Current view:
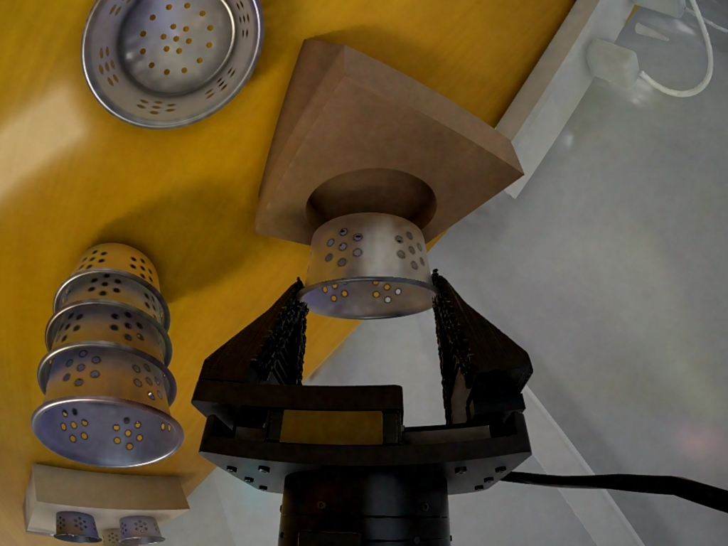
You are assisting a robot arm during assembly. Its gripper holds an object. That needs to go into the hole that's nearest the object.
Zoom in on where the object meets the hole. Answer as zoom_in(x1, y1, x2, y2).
zoom_in(190, 90, 460, 360)
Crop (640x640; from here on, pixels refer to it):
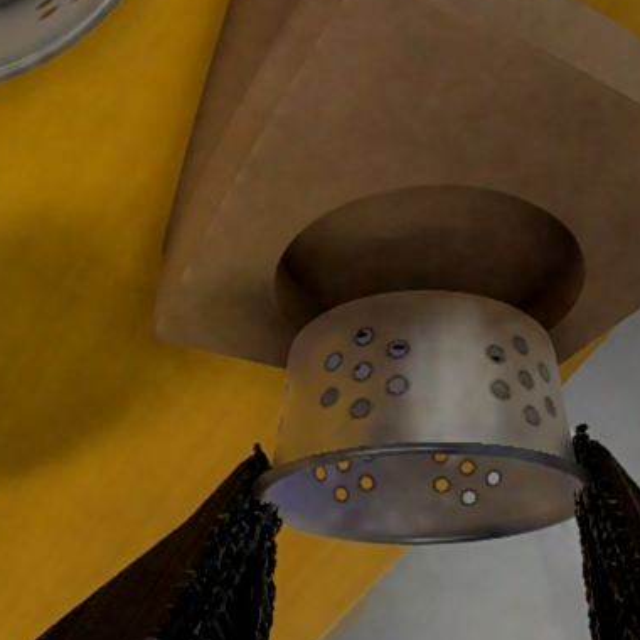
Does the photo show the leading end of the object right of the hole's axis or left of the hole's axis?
Left
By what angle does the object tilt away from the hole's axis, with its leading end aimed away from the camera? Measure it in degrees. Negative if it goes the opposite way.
-4.7
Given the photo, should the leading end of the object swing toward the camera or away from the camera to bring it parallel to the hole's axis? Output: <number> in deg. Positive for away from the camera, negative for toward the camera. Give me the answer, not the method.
4.7
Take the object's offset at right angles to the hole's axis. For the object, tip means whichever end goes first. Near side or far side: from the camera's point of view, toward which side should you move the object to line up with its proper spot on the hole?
Near side
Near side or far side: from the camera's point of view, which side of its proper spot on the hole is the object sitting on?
Far side
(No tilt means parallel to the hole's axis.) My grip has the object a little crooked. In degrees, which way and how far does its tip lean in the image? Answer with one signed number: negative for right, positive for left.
-1.8°
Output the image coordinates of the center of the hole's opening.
(430, 290)
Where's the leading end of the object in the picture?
(421, 353)
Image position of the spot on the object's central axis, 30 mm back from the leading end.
(424, 479)
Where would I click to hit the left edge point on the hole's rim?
(276, 301)
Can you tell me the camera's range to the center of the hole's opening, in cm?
17.0 cm
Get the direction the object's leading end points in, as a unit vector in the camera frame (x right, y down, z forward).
[-0.02, -0.94, 0.35]
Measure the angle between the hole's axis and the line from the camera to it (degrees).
54.8°
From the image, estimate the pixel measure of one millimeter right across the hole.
4.7
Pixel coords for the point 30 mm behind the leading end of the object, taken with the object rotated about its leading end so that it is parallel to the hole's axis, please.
(428, 475)
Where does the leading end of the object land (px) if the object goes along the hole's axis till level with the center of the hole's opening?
(420, 334)
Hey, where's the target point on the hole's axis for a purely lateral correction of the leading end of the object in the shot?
(432, 310)
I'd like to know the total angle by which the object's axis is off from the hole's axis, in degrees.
5.0°
